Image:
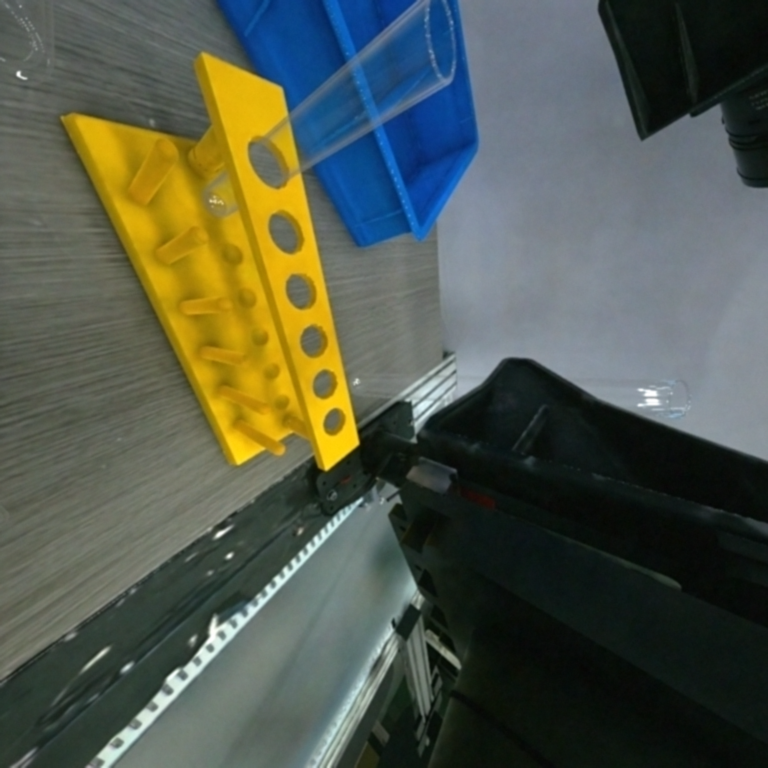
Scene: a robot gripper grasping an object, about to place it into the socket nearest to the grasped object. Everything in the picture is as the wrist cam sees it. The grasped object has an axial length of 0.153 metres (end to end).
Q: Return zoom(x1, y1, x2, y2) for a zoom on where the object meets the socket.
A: zoom(280, 280, 430, 430)
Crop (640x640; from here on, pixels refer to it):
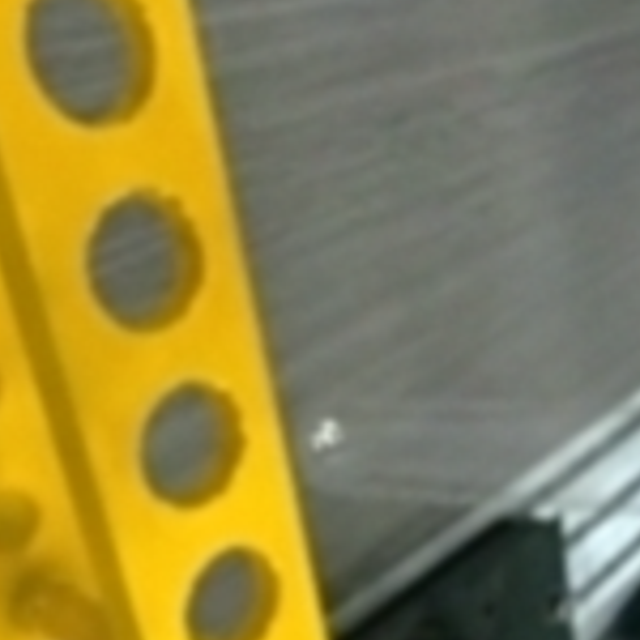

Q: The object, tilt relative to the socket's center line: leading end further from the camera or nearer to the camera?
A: Nearer

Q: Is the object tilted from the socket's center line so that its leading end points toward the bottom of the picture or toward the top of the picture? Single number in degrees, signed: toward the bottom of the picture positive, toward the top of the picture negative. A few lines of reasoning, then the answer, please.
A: Leading end at (304, 444)
50 mm back along its center line: (606, 458)
If it were straight, that would be at (575, 504)
The difference has a component of 53.9 px toward the top of the picture
At about 7.58 px/mm, that's 53.9 / 7.58 = 7.1 mm
Its back end leans asin(7.1 / 50) = 8° that way, so its leading end points toward the bottom of the picture
Answer: +8
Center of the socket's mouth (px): (194, 445)
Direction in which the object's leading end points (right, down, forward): [-0.88, -0.04, 0.48]
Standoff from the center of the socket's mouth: 24.4 mm
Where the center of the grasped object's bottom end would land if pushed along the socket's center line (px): (204, 422)
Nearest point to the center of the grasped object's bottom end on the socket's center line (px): (294, 469)
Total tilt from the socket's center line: 12 degrees
